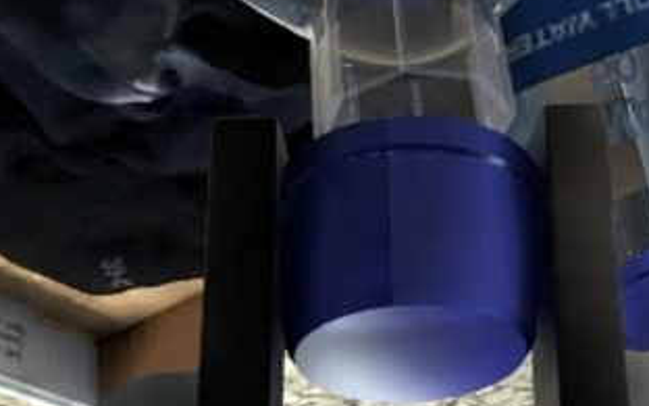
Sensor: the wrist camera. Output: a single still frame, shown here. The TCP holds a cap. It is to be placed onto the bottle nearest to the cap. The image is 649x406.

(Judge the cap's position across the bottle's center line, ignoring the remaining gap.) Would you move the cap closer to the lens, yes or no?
No
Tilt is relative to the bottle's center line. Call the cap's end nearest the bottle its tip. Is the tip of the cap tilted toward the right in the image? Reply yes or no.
yes
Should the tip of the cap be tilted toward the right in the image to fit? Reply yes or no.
no
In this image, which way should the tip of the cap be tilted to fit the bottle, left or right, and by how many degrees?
Left, 5 degrees
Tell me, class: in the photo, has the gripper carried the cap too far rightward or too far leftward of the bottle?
It has carried it too far leftward.
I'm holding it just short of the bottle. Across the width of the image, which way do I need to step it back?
To the right.
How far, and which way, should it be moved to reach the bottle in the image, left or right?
1.6 mm right
